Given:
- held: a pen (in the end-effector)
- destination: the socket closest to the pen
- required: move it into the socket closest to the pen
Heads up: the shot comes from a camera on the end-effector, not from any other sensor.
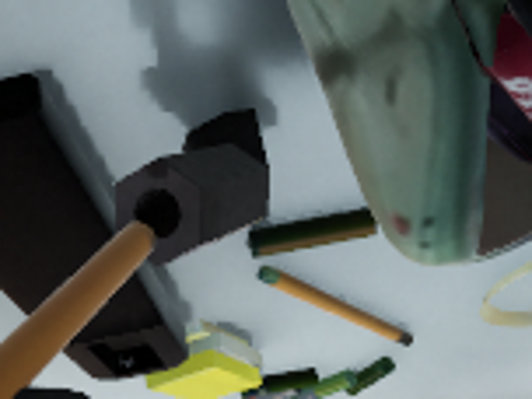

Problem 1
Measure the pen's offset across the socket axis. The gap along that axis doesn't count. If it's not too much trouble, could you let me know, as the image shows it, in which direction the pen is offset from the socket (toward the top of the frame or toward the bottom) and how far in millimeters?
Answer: Toward the bottom of the frame, 3.7 mm
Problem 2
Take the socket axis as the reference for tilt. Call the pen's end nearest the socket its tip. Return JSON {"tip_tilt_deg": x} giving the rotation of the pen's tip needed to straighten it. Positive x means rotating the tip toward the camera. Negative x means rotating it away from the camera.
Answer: {"tip_tilt_deg": 5}
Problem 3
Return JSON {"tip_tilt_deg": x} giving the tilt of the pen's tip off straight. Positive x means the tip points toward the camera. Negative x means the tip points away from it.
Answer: {"tip_tilt_deg": -5}
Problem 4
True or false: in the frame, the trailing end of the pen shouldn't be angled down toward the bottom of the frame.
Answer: True
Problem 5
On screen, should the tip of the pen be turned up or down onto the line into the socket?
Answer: down
